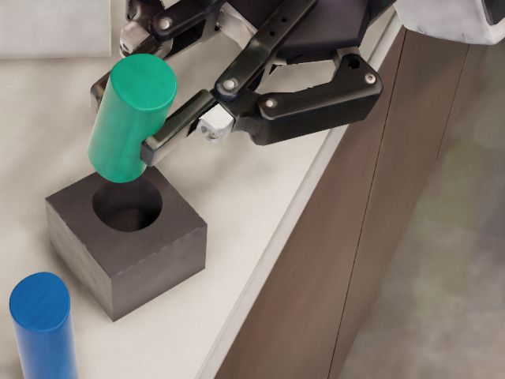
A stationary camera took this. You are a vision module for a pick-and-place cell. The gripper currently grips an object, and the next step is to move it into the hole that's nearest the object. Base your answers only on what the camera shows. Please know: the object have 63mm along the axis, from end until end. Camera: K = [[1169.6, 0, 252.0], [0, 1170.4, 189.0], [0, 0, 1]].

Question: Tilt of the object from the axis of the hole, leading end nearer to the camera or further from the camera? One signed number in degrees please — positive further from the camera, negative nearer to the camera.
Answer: +11.4
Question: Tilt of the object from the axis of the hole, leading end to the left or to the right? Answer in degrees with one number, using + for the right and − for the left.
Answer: -11.1
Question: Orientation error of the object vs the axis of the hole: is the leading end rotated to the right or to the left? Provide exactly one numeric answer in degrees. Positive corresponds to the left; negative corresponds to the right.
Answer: +11.1
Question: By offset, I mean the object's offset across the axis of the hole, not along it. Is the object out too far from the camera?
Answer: Yes
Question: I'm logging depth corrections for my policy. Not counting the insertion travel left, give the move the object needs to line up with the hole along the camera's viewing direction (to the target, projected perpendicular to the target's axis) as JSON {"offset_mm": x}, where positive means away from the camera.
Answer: {"offset_mm": -1.1}
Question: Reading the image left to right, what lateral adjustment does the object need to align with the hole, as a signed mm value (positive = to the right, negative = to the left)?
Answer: +3.7 mm
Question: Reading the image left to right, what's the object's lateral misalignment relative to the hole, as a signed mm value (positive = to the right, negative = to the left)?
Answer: -3.7 mm
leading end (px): x=117, y=156
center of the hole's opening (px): x=127, y=203
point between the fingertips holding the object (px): x=123, y=128
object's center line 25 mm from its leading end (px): x=127, y=128
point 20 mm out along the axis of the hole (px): x=126, y=176
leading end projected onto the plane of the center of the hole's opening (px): x=119, y=201
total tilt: 15.9°
